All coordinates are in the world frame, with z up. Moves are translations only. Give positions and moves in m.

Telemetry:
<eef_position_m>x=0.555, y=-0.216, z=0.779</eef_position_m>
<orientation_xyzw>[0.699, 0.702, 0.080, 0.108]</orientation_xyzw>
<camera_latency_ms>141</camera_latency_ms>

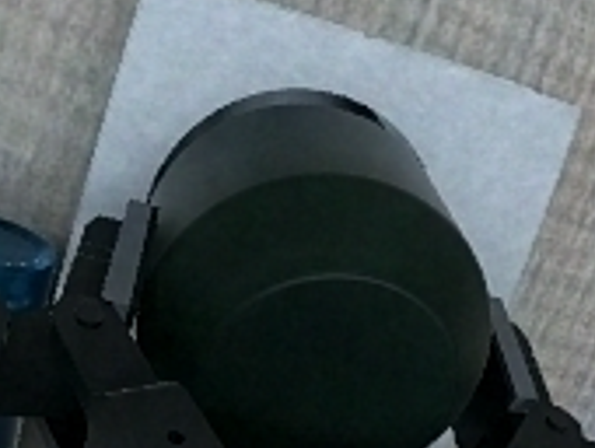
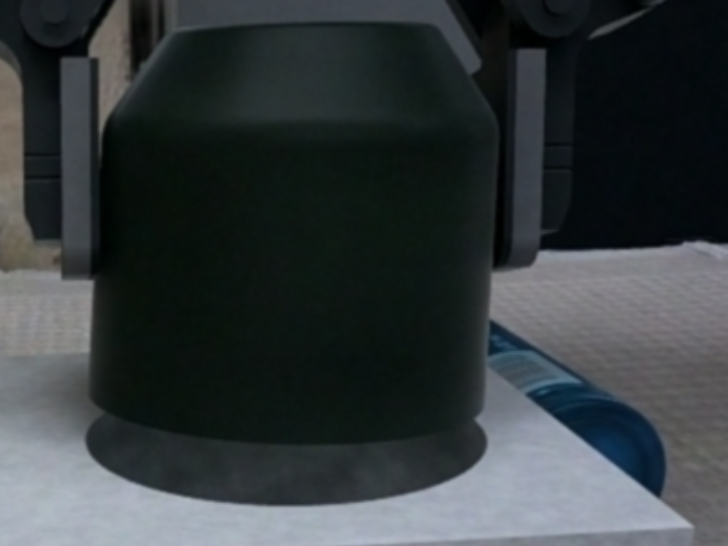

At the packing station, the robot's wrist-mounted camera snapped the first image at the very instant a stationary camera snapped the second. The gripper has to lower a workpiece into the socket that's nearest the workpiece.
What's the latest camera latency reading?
141 ms

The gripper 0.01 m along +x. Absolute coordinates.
x=0.565, y=-0.216, z=0.779
